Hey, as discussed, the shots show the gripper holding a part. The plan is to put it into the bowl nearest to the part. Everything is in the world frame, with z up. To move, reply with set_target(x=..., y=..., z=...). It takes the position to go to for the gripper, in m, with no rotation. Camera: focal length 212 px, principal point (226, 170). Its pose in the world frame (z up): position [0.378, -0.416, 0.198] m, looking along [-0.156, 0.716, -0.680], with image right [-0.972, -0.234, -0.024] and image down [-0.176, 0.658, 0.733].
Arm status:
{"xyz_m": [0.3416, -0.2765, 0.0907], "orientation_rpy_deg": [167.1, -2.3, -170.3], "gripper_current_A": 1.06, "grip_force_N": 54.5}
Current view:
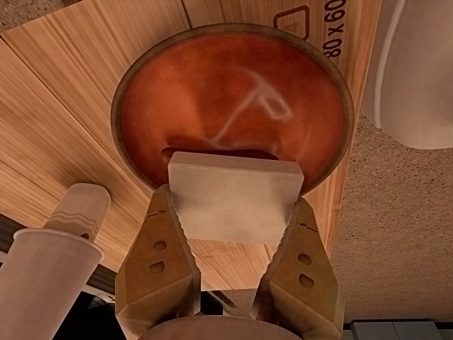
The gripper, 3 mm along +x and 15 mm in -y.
set_target(x=0.3446, y=-0.2915, z=0.0907)
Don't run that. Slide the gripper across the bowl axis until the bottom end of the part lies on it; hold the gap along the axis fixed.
set_target(x=0.3472, y=-0.2881, z=0.0907)
